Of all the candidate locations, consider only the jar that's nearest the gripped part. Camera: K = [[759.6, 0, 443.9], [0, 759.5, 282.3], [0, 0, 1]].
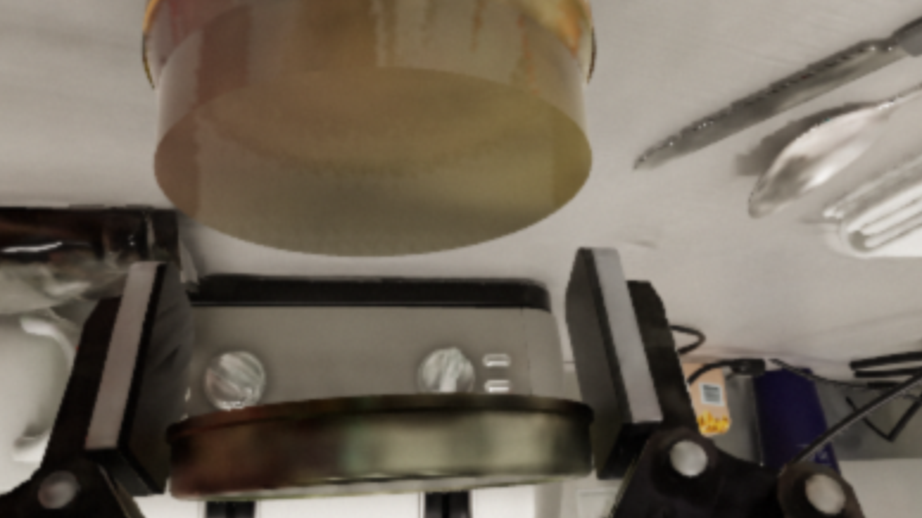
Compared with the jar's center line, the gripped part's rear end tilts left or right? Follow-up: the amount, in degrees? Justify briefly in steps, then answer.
Leading end at (384, 424)
10 mm back along its center line: (386, 481)
If it were straight, that would be at (386, 481)
The difference has a component of 0.0 px right
At about 5.62 px/mm, that's 0.0 / 5.62 = 0.0 mm
Its rear end leans asin(0.0 / 10) = 0° that way
=> 0 deg

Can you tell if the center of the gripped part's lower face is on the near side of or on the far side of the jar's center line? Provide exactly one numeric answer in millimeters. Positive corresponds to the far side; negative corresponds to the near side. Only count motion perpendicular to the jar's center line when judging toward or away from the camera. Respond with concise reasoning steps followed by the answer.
Leading end at (384, 424), jar at (378, 187)
Gap along the axis ≈ 34.0 mm
Pushed straight on, it lands at (378, 249)
Its miss has a component of 61.7 px to the far side
Scale that way ≈ 2.12 px/mm
Offset = 61.7 / 2.12 = 29.1 mm
=> 29.1

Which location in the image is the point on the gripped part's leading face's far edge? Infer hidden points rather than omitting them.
(385, 443)

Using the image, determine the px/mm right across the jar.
6.3
